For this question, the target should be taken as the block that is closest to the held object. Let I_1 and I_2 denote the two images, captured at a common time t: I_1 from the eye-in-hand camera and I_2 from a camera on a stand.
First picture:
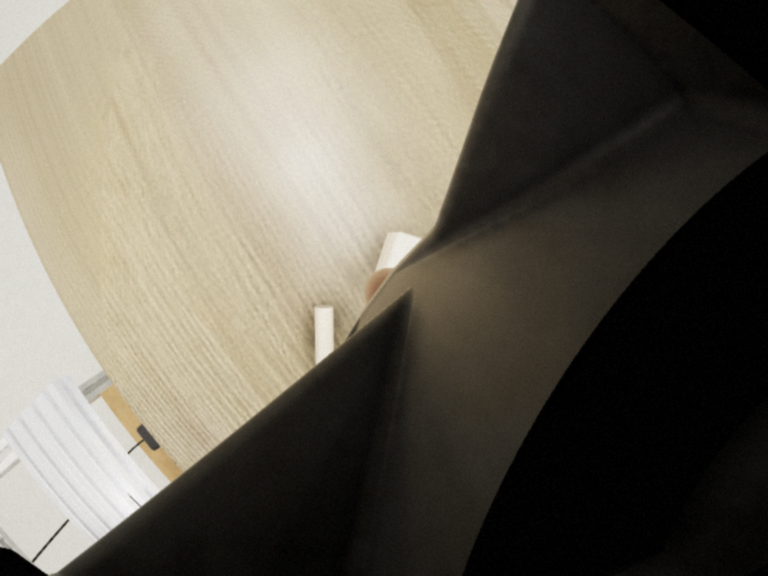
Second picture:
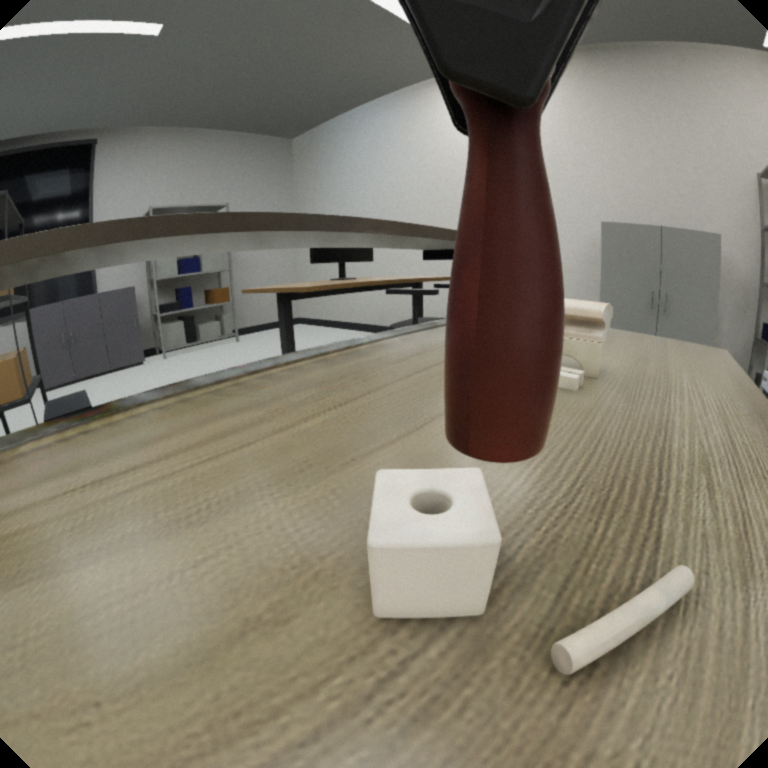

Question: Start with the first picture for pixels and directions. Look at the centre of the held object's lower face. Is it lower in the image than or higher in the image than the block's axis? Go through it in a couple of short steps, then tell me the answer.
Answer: Leading end at (388, 291), block at (421, 274)
Gap along the axis ≈ 24.3 mm
Pushed straight on, it lands at (379, 284)
Its miss has a component of 8.7 px down in the image
Scale that way ≈ 2.39 px/mm
Offset = 8.7 / 2.39 = 3.6 mm
Final answer: lower
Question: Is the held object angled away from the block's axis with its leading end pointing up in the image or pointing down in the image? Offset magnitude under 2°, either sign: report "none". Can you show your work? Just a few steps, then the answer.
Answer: Leading end at (388, 291)
10 mm back along its center line: (393, 296)
If it were straight, that would be at (393, 296)
The difference has a component of 0.5 px down in the image
At about 3.01 px/mm, that's 0.5 / 3.01 = 0.2 mm
Its tail end leans asin(0.2 / 10) = 1° that way, so its leading end points up in the image
Final answer: none
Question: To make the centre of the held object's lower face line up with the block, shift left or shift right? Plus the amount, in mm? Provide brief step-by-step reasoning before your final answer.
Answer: Leading end at (388, 291), block at (421, 274)
Gap along the axis ≈ 24.3 mm
Pushed straight on, it lands at (379, 284)
Its miss has a component of 42.2 px left
Scale that way ≈ 2.36 px/mm
Offset = 42.2 / 2.36 = 17.9 mm
Final answer: 17.9 mm right
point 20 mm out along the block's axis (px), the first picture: (434, 279)
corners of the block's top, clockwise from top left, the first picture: (398, 230), (463, 253), (442, 317), (376, 297)
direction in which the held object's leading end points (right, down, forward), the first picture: [-0.14, -0.14, 0.98]
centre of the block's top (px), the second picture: (432, 499)
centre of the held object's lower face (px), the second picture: (495, 439)
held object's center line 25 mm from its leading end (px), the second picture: (507, 289)
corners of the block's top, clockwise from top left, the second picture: (376, 467), (481, 465), (505, 538), (365, 542)
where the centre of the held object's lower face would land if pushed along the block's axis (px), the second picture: (480, 543)
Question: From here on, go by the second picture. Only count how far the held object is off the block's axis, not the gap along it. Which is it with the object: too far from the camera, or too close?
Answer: Too close to the camera, 14.1 mm.
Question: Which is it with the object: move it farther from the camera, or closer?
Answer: Move it farther from the camera, 14.1 mm.
